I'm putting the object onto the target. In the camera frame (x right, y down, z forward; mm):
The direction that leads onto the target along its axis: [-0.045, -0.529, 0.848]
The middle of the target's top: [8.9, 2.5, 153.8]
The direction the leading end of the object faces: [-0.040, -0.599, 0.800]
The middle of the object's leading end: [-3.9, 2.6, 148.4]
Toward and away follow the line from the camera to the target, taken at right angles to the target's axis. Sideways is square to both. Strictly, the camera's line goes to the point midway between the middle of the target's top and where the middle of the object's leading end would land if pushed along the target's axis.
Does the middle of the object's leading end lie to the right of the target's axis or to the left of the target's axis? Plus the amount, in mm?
12.6 mm left
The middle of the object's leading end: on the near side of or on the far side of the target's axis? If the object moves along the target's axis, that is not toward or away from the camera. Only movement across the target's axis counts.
near side
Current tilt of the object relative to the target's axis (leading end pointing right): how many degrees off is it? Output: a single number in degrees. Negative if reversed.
1
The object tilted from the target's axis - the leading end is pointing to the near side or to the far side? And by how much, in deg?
5 degrees to the near side
